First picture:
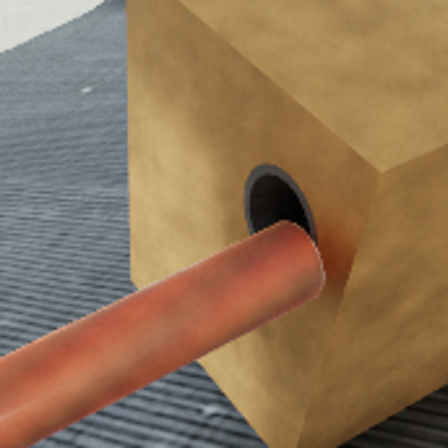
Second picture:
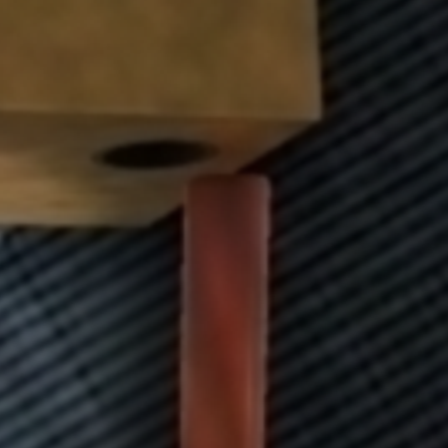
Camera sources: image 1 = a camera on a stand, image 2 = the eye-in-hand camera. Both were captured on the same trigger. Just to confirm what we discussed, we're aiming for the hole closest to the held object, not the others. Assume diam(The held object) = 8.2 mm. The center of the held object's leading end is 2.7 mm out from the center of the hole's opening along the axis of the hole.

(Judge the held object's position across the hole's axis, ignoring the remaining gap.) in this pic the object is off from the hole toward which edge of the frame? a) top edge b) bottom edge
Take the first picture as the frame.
b
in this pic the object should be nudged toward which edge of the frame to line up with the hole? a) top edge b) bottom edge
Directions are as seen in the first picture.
a
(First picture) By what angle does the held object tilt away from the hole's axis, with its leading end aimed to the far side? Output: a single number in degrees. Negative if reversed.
-6
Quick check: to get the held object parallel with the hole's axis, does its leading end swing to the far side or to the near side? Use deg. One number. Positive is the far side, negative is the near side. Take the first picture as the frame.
6
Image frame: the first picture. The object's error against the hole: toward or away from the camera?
Toward
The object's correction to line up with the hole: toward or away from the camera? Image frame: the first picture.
Away
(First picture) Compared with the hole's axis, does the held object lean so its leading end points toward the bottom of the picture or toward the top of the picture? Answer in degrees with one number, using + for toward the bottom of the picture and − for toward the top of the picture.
-2
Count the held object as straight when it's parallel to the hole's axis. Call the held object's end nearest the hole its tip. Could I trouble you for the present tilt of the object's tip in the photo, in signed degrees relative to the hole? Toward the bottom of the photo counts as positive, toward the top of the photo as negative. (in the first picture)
-2°
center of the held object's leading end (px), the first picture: [300, 258]
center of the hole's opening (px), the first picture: [278, 224]
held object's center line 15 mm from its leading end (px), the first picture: [170, 324]
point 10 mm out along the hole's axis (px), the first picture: [200, 258]
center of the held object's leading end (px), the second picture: [226, 179]
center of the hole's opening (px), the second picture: [155, 155]
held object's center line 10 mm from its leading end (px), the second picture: [224, 281]
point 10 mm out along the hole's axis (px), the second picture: [160, 256]
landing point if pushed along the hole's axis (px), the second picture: [225, 152]
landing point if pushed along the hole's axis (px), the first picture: [321, 249]
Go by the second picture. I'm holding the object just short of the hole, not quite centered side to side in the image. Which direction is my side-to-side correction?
Leftward.
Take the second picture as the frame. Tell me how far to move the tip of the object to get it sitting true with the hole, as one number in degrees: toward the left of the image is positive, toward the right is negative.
4°
